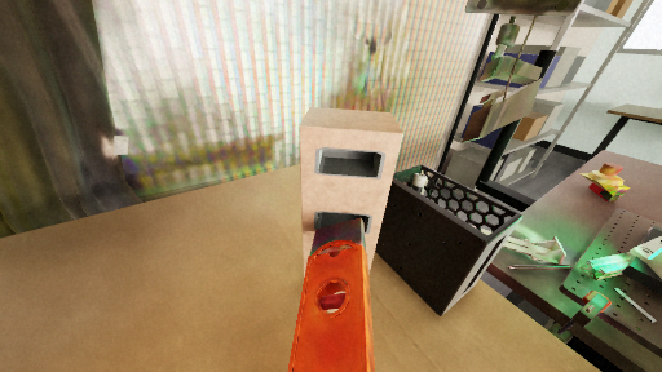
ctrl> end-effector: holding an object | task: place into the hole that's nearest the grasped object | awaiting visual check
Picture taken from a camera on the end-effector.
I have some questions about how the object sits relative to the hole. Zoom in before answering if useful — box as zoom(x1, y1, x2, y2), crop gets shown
zoom(230, 132, 470, 372)
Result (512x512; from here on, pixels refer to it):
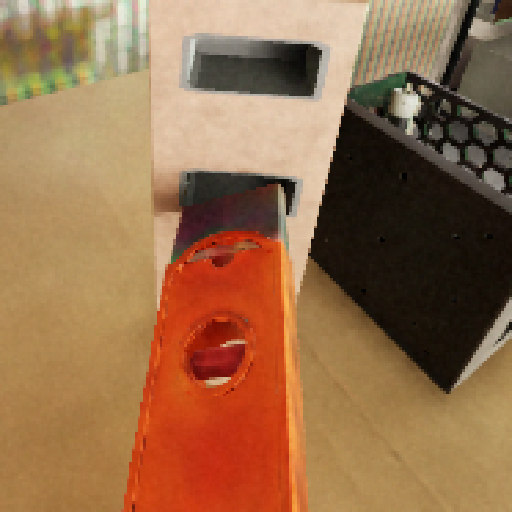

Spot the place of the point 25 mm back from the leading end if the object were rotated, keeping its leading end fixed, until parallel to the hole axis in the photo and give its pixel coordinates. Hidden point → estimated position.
(231, 249)

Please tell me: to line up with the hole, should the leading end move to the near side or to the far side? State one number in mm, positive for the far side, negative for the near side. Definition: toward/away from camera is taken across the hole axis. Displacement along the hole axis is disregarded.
1.8

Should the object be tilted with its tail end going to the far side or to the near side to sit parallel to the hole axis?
Near side

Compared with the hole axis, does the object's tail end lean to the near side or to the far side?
Far side

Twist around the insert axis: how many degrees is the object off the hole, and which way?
25°, counterclockwise

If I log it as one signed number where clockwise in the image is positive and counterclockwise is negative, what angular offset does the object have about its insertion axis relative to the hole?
-25°

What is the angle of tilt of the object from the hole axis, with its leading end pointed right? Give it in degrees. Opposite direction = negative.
0

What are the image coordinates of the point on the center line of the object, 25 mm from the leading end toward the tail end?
(230, 253)

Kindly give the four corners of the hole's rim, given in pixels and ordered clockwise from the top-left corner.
(185, 170), (297, 179), (289, 215), (184, 207)

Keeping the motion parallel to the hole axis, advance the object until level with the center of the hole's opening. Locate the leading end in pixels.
(233, 189)

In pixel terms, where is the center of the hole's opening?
(239, 193)

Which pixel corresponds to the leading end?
(233, 199)

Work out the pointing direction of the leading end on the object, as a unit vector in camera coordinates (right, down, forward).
[0.07, -0.62, 0.78]

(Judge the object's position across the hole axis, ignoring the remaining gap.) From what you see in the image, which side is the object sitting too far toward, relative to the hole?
The left

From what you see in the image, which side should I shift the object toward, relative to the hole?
The right

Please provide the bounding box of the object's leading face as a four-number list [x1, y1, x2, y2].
[188, 181, 284, 216]
